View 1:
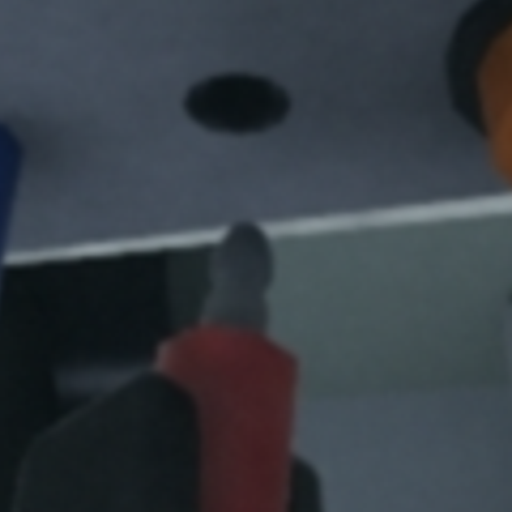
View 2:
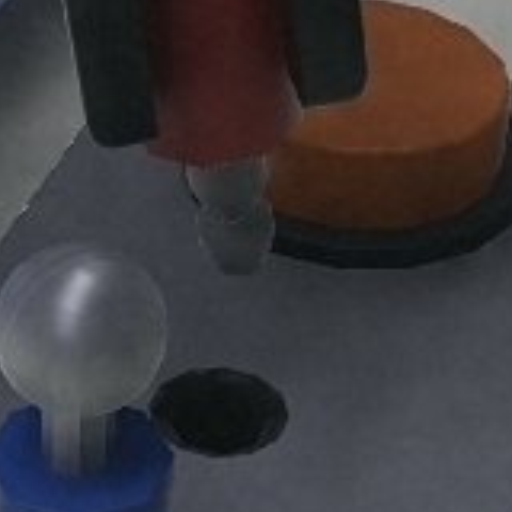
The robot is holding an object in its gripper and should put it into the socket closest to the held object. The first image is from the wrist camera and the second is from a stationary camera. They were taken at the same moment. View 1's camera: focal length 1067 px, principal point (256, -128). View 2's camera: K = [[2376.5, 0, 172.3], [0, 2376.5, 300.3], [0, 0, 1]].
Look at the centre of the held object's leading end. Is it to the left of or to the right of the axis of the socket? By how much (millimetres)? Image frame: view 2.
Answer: right, 1.4 mm
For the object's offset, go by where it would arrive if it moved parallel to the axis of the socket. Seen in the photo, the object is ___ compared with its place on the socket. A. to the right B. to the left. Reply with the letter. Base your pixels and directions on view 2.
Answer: A
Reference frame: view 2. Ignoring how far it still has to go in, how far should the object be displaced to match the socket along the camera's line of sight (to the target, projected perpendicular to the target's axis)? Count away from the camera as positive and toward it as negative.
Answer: -1.1 mm
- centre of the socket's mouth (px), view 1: (237, 104)
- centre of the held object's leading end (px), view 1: (247, 233)
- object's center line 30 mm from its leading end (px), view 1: (214, 471)
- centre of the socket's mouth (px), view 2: (218, 411)
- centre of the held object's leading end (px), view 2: (240, 264)
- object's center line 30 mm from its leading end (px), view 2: (204, 18)
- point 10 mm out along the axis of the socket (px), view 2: (222, 339)
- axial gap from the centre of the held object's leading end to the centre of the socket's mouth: 19.3 mm
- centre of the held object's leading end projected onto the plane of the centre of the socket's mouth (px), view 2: (232, 405)
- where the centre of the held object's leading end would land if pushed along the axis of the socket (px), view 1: (249, 107)
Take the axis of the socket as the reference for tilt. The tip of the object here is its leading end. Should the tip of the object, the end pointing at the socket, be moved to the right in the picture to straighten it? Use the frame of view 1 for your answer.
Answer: No
